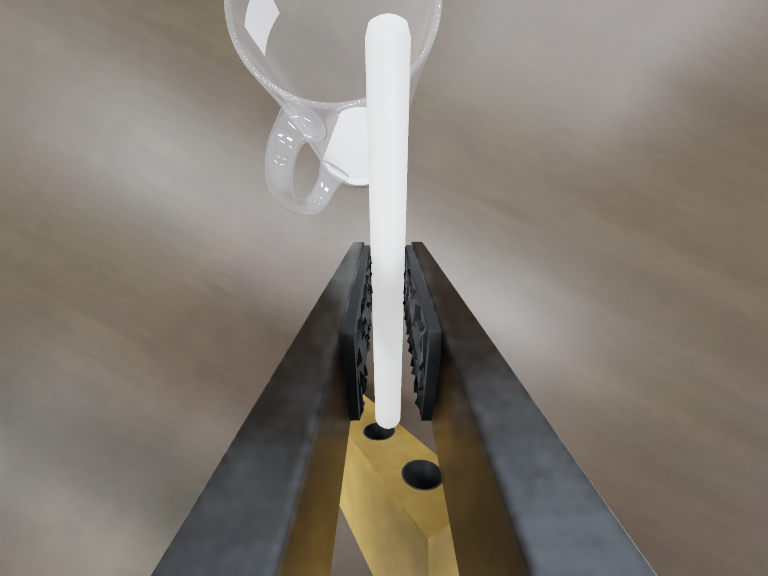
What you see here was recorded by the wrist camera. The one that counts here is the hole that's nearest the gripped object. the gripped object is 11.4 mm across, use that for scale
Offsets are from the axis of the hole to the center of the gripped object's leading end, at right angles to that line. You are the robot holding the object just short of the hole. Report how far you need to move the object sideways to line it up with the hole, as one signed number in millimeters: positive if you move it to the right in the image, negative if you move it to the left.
-4 mm
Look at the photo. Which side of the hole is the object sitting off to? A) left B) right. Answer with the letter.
B
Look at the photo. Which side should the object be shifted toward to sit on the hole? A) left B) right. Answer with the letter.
A
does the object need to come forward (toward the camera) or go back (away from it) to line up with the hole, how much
forward, 2 mm
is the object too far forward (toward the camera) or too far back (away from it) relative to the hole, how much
too far back, 2 mm
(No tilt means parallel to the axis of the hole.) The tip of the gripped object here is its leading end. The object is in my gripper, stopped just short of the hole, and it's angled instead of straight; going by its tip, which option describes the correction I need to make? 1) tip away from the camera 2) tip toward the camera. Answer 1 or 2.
2
